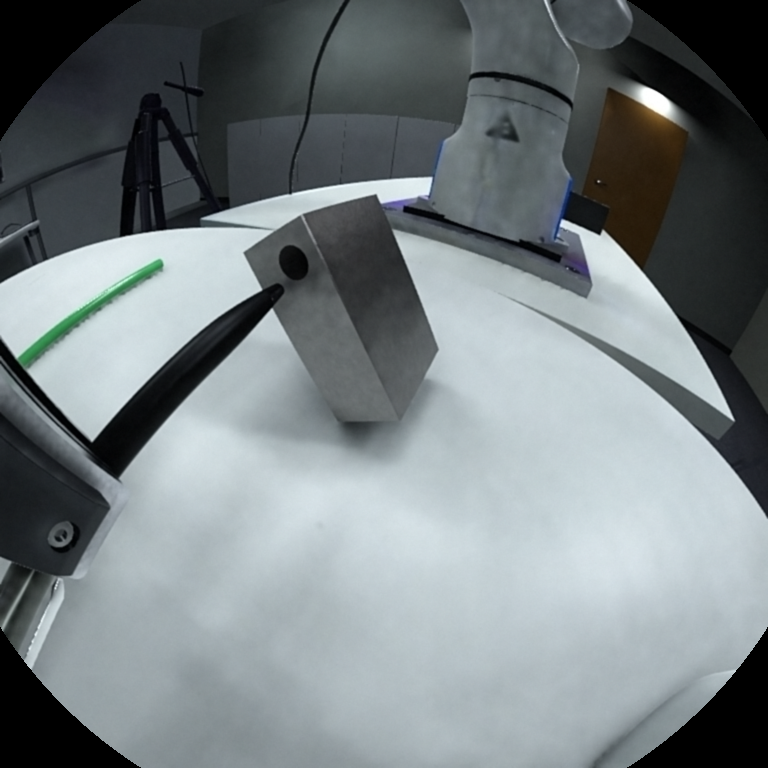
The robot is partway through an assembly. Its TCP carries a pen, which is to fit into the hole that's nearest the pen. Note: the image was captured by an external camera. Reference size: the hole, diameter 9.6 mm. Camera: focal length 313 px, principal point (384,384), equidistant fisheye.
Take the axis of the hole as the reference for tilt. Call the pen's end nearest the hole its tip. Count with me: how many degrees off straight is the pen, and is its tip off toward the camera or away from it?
4 degrees, toward the camera.
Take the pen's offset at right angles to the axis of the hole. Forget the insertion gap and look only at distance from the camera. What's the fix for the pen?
Move it toward the camera.
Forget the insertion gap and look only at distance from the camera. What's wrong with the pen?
Too far from the camera.
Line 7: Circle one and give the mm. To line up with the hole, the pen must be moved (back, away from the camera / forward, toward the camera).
Forward, toward the camera, 7.3 mm
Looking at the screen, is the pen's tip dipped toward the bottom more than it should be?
No
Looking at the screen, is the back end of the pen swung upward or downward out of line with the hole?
downward
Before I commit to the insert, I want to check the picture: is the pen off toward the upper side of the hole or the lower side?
It's off toward the lower side in the picture.
